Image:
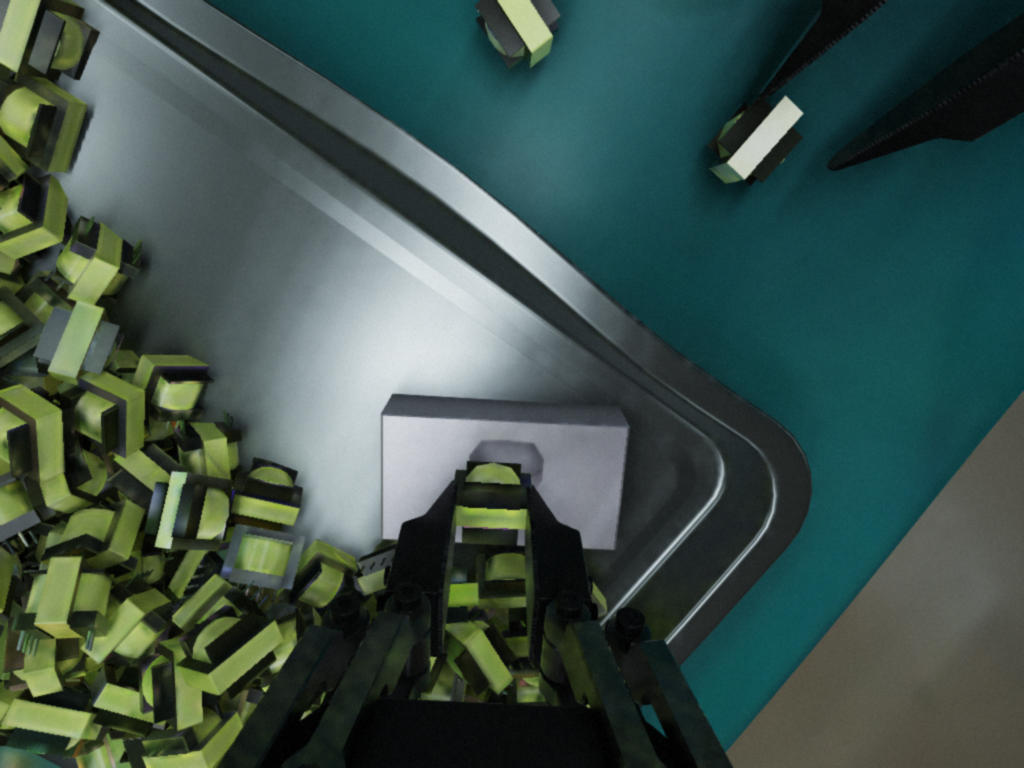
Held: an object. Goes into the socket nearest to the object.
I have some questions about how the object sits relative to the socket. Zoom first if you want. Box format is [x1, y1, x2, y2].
[400, 380, 600, 580]
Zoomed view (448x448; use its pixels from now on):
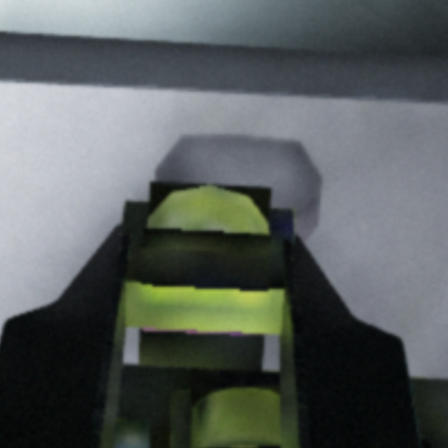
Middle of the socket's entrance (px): [237, 197]
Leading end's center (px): [208, 226]
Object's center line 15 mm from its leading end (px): [204, 291]
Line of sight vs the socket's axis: 24 degrees
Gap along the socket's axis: 11.5 mm
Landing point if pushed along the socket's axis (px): [210, 193]
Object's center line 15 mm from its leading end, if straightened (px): [206, 274]
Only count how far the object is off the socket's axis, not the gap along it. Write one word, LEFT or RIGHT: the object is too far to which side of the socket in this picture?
LEFT
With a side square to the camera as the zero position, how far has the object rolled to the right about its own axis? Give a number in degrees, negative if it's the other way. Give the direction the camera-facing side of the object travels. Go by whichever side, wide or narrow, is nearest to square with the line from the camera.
0
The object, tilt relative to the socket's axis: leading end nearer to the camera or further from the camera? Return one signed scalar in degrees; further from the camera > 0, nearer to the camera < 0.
-10
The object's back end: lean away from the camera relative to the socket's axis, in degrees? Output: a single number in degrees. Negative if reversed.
10
